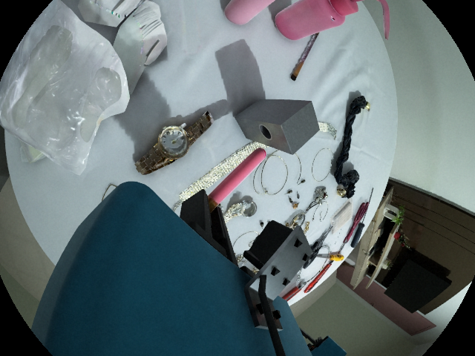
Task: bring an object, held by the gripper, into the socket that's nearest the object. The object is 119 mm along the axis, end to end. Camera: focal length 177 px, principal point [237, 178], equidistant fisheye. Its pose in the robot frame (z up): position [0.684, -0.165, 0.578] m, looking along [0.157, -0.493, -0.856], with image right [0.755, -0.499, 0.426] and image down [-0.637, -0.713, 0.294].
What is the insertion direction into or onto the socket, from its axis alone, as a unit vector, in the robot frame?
[1.00, 0.00, 0.00]
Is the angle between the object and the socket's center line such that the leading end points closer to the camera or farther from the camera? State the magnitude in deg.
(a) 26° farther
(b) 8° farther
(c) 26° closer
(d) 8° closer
b
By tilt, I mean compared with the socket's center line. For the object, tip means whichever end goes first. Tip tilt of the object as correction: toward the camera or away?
As correction, the tip should be tilted 8° toward the camera.
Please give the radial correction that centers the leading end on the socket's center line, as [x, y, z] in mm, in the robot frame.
[0.0, 16.6, 5.2]
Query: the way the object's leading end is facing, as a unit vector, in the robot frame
[0.99, 0.00, -0.15]
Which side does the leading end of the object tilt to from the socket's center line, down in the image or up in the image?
Up
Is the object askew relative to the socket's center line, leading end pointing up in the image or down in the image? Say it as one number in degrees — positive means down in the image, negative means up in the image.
-4
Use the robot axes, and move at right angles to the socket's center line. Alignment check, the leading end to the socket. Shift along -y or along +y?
+y
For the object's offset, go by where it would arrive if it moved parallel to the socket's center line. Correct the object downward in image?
No
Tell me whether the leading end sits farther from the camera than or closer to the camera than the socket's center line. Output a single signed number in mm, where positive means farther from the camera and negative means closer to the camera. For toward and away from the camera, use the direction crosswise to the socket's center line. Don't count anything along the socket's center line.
12.0
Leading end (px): [264, 150]
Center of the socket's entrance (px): [265, 132]
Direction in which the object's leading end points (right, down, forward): [0.68, -0.68, 0.28]
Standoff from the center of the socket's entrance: 8.0 mm
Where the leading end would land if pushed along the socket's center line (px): [269, 145]
